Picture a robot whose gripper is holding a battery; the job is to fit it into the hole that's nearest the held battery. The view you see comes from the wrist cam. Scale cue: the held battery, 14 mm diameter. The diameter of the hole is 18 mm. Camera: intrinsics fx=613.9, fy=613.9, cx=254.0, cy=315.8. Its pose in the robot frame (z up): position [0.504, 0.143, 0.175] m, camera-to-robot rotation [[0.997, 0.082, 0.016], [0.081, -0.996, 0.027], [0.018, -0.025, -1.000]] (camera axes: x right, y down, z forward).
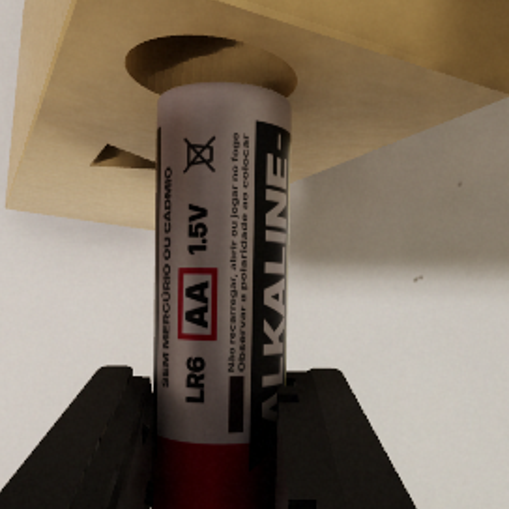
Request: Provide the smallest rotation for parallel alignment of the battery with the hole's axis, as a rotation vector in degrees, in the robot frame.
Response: [-3, 0, -4]

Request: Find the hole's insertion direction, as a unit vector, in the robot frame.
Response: [0.00, 1.00, 0.00]

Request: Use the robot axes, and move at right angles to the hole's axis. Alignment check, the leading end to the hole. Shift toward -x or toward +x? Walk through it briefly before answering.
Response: Move to the right ≈ -1.5 mm, along [1.00, 0.00, -0.07]
Move away from the viewer ≈ 0.2 mm, along [-0.07, 0.00, -1.00]
x: -1.5 × 1.0 + 0.2 × -0.07 = -1.5 mm
=> -x

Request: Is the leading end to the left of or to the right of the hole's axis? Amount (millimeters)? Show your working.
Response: Leading end at (224, 100), hole at (211, 76)
Gap along the axis ≈ 2.4 mm
Pushed straight in, it lands at (226, 77)
Its miss has a component of 14.7 px to the right
Scale that way ≈ 9.59 px/mm
Offset = 14.7 / 9.59 = 1.5 mm
=> 1.5 mm right

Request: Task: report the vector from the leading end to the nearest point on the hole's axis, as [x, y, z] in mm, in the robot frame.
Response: [-1.5, 0.0, -0.1]

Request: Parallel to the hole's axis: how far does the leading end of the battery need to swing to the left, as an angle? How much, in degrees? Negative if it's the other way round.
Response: -4

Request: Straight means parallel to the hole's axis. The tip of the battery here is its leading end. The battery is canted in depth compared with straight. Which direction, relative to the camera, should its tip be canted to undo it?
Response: Away from the camera

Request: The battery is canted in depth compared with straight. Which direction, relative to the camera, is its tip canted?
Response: Toward the camera

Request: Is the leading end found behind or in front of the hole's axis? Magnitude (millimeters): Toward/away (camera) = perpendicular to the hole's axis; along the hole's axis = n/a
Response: 0.2 mm in front
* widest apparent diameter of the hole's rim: 174 px
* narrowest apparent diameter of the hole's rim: 71 px
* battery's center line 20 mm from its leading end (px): (221, 291)
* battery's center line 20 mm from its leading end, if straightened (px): (208, 290)
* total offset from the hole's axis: 1.5 mm
